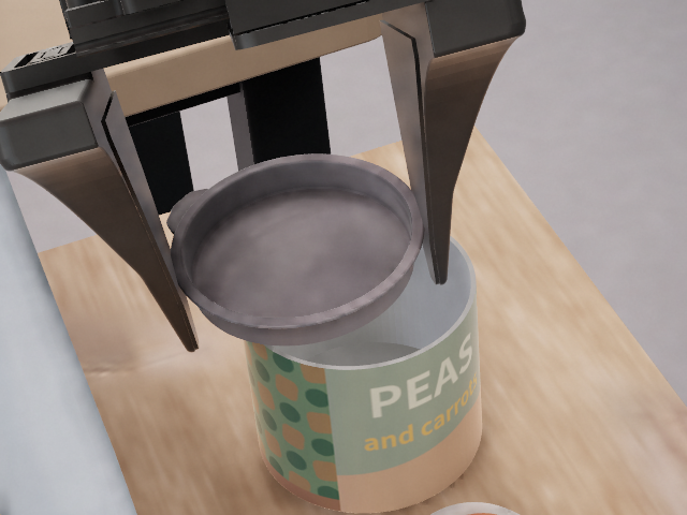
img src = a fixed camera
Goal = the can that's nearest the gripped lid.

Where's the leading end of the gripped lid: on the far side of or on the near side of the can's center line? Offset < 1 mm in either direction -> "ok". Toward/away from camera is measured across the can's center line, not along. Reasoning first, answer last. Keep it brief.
Bottom at [302, 265], can at [355, 287]
Gap along the axis ≈ 8.1 mm
Pushed straight in, it lands at [305, 288]
Its miss has a component of 4.8 px to the far side
Scale that way ≈ 2.5 px/mm
Offset = 4.8 / 2.5 = 1.9 mm
Answer: far side
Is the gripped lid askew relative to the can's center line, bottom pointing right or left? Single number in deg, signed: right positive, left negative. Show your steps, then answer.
Bottom at [302, 265]
10 mm back along its center line: [296, 237]
If it were straight, that would be at [298, 236]
The difference has a component of 1.9 px left
At about 3.87 px/mm, that's 1.9 / 3.87 = 0.5 mm
Its tail end leans asin(0.5 / 10) = 3° that way, so its bottom points right
Answer: 3
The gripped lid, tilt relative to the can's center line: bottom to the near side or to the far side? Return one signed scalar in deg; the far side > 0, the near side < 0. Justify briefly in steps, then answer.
Bottom at [302, 265]
10 mm back along its center line: [296, 237]
If it were straight, that would be at [298, 236]
The difference has a component of 0.5 px to the near side
At about 2.48 px/mm, that's 0.5 / 2.48 = 0.2 mm
Its tail end leans asin(0.2 / 10) = 1° that way, so its bottom points to the far side
Answer: 1
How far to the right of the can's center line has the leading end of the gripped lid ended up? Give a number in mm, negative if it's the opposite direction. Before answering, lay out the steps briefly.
Bottom at [302, 265], can at [355, 287]
Gap along the axis ≈ 8.1 mm
Pushed straight in, it lands at [305, 288]
Its miss has a component of 50.3 px left
Scale that way ≈ 3.79 px/mm
Offset = 50.3 / 3.79 = 13.3 mm
Answer: -13.3
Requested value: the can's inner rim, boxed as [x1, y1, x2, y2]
[242, 213, 470, 367]
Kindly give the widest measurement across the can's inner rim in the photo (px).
229 px
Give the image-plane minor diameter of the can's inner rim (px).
151 px
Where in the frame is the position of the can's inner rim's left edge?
[241, 301]
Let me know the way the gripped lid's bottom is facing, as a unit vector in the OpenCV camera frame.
[0.14, 0.73, 0.67]
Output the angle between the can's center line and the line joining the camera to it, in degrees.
49°
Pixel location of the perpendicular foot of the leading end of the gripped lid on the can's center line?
[353, 263]
